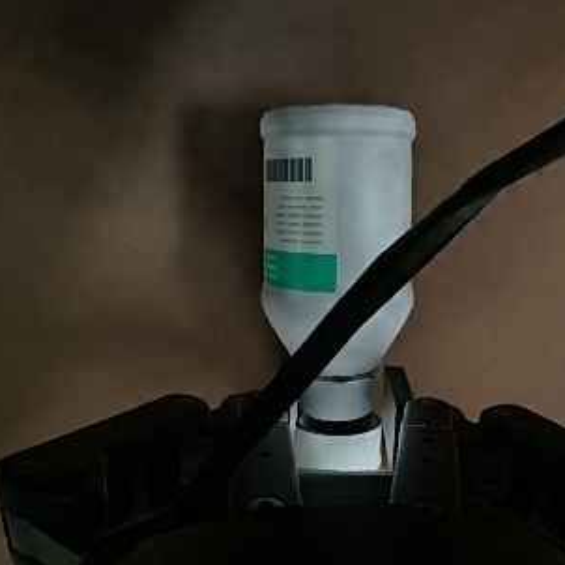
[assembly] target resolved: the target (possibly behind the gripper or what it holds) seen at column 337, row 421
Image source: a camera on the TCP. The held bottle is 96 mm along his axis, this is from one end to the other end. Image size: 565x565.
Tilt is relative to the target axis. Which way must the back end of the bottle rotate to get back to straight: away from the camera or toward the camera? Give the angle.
Away from the camera, 4.7°
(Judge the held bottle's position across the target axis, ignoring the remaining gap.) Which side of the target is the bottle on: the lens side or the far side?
the lens side
